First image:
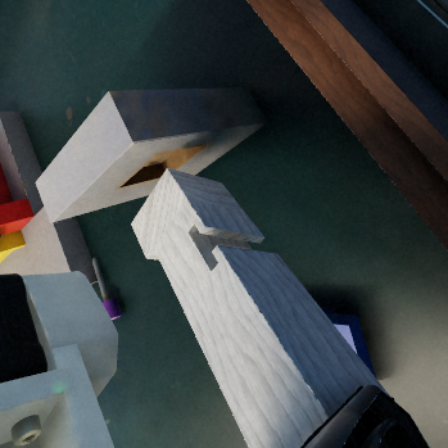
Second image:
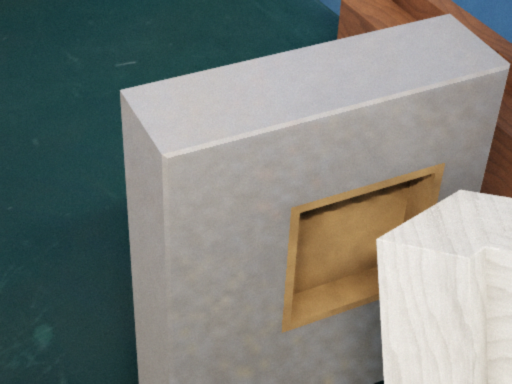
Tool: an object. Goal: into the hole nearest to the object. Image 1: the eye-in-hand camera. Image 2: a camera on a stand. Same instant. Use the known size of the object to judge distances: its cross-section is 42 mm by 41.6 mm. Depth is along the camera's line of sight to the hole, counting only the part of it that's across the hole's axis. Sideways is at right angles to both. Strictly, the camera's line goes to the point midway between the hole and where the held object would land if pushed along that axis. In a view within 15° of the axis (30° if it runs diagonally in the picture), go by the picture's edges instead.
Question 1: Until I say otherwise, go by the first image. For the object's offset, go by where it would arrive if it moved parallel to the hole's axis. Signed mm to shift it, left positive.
-2.6 mm
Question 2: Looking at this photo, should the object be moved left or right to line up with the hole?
It should be moved right.
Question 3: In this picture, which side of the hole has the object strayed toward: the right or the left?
It has strayed toward the left.
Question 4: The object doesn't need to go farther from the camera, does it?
Yes, it does.
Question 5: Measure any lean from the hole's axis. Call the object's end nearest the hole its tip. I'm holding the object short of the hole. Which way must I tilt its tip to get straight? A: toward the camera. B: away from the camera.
A
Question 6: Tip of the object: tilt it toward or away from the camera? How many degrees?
Toward, 32°
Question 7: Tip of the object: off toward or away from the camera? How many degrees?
Away, 32°
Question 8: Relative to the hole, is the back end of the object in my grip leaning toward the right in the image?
Yes
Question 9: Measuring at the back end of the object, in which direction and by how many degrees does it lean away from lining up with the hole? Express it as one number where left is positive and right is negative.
-4°
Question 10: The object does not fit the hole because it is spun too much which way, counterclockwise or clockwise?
clockwise
